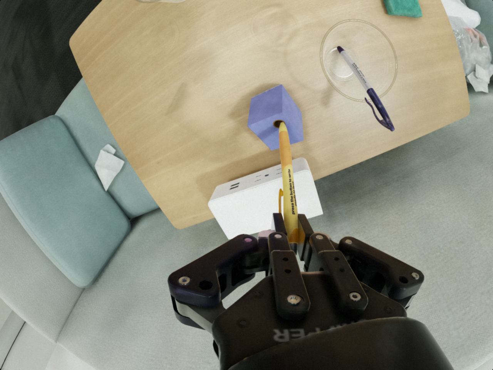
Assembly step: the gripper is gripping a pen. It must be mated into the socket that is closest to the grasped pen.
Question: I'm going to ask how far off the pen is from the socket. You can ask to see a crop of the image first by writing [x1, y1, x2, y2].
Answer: [220, 80, 320, 180]
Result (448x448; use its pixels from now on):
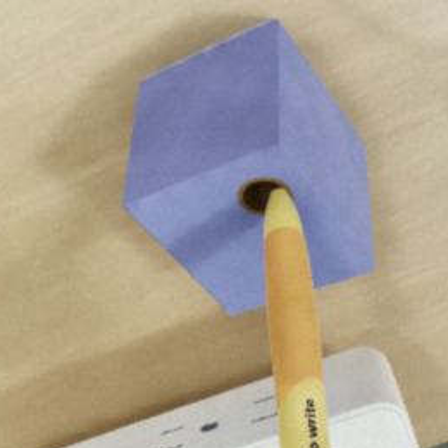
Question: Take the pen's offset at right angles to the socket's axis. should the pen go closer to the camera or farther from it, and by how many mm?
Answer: farther from the camera, 3 mm
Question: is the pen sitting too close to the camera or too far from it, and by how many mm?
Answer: too close to the camera, 3 mm
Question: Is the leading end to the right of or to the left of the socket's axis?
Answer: right
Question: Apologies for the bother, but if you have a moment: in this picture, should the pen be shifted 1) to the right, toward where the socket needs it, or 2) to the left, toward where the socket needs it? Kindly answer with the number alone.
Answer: 2
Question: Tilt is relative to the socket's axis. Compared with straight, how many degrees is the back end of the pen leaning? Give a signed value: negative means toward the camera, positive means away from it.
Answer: -3.5°
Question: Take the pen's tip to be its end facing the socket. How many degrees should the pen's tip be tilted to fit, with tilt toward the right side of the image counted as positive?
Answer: 4.5°
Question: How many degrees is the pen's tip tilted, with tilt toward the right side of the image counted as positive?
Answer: -4.5°
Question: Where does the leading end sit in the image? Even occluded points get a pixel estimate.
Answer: (278, 193)
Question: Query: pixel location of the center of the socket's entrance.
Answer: (265, 196)
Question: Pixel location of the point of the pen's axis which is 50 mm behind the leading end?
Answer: (296, 357)
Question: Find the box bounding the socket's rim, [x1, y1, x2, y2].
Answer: [242, 181, 287, 212]
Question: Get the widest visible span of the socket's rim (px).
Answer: 45 px
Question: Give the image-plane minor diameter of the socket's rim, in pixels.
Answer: 31 px
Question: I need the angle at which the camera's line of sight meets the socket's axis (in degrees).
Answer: 46.3°
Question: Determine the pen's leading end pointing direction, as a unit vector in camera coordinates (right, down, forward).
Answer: [0.03, -0.86, 0.51]
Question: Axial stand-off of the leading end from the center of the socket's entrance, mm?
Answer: 2 mm
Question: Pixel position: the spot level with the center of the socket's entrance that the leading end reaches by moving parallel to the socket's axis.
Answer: (278, 189)
